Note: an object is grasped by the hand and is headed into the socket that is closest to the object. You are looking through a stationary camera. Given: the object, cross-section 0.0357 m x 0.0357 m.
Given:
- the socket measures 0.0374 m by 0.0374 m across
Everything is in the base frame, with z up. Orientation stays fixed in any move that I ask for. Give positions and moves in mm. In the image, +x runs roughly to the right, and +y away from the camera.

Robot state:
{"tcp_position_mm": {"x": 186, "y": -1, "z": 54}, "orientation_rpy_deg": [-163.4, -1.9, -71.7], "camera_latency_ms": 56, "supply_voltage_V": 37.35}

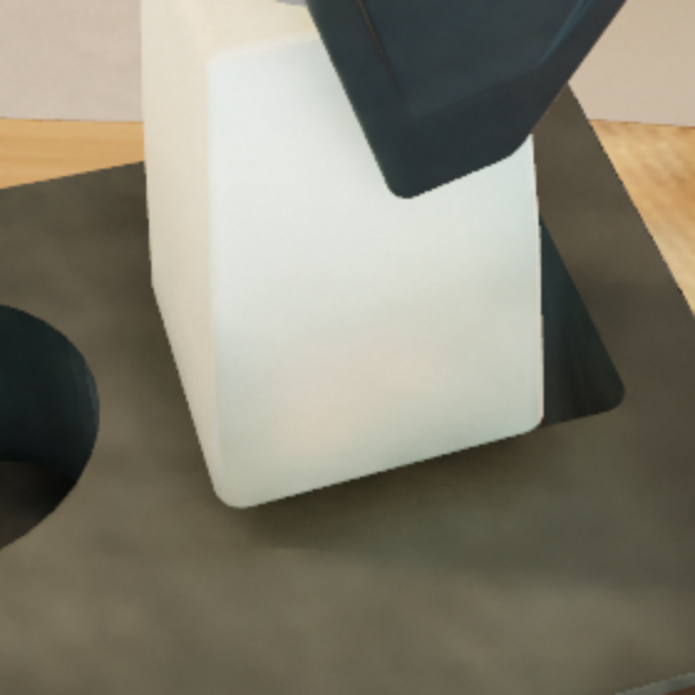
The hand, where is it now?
{"x": 186, "y": -1, "z": 54}

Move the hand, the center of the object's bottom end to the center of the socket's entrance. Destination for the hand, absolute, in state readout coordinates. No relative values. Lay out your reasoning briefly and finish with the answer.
Now at {"x": 186, "y": -1, "z": 54}
Move by {"x": 9, "y": 8, "z": -3}
x: 186 + 9 = 195
y: -1 + 8 = 7
z: 54 - 3 = 51
Answer: {"x": 195, "y": 7, "z": 51}
